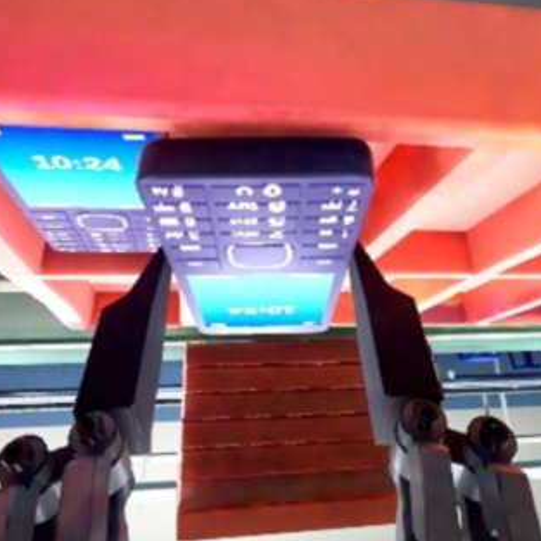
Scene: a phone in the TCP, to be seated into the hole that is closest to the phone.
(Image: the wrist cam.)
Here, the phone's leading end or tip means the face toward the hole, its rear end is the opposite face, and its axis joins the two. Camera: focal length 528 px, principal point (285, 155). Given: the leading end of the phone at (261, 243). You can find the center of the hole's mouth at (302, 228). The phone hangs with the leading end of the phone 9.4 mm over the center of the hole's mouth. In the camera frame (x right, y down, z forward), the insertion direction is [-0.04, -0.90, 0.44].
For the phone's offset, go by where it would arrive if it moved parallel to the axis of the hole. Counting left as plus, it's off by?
14.7 mm

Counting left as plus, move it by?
-14.7 mm

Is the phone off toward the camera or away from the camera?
toward the camera

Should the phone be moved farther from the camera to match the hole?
Yes

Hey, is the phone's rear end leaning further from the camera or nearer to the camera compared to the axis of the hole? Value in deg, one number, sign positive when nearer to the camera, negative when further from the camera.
7.0

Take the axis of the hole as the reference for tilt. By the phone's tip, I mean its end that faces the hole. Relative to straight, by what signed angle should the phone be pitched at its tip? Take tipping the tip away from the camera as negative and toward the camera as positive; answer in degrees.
+7.0°

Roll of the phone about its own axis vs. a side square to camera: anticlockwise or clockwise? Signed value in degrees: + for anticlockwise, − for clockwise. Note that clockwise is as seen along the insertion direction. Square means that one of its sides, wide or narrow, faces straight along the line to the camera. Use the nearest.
1.0

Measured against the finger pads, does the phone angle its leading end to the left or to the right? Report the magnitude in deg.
0.9 deg right

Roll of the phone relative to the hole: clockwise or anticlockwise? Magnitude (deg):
8.7 deg anticlockwise

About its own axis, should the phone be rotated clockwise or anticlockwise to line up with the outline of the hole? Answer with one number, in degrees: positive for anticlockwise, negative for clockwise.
-8.7

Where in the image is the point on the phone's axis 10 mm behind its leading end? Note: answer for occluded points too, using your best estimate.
(261, 271)

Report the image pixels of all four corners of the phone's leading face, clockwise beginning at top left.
(146, 132), (364, 130), (321, 301), (205, 303)

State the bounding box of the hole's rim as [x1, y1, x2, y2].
[206, 134, 476, 273]

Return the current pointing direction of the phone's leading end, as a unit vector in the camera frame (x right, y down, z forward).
[-0.02, -0.84, 0.54]

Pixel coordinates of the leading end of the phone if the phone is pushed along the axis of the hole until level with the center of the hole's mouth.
(260, 216)

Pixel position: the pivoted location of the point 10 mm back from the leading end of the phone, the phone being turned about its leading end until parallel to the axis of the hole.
(261, 272)
